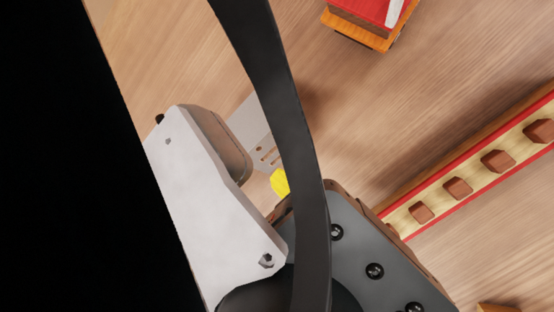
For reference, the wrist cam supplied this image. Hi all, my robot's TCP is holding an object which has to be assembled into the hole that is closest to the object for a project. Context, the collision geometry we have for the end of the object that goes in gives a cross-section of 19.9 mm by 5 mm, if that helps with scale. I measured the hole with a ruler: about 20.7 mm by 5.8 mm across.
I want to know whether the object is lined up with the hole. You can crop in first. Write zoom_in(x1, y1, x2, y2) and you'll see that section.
zoom_in(220, 130, 320, 230)
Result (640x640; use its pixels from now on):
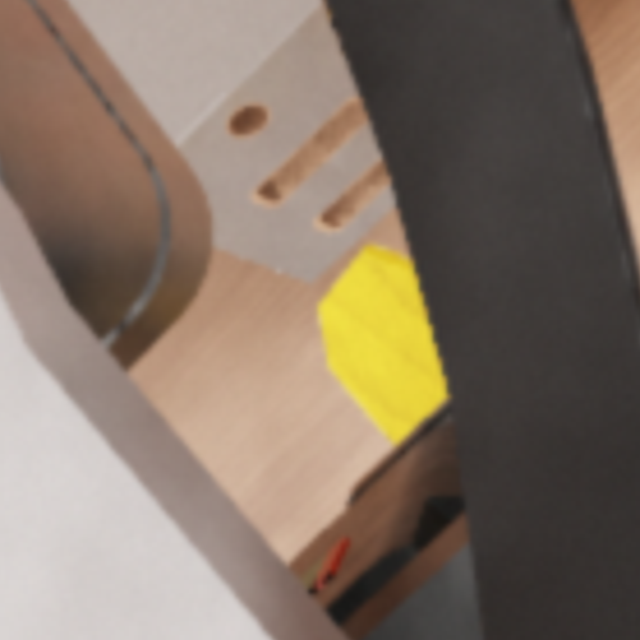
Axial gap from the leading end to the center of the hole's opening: 21.2 mm
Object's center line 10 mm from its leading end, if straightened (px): (379, 331)
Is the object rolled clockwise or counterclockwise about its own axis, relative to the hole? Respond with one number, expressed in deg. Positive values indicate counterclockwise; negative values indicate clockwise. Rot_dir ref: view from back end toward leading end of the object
9.1
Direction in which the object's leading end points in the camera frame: [-0.48, -0.67, 0.57]
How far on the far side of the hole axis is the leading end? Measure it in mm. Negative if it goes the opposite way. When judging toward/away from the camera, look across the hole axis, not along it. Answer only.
0.1
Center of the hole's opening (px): (314, 152)
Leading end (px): (349, 275)
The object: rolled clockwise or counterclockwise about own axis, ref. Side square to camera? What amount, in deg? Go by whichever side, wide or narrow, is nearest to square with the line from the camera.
Counterclockwise, 30.8°
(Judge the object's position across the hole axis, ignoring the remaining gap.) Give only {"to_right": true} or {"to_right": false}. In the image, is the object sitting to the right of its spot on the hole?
{"to_right": false}
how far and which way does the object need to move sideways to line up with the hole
3.8 mm right
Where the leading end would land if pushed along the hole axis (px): (291, 165)
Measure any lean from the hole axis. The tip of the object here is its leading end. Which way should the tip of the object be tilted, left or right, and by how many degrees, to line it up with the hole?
Right, 4.7 degrees
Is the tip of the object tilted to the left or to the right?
The tip is tilted to the left.
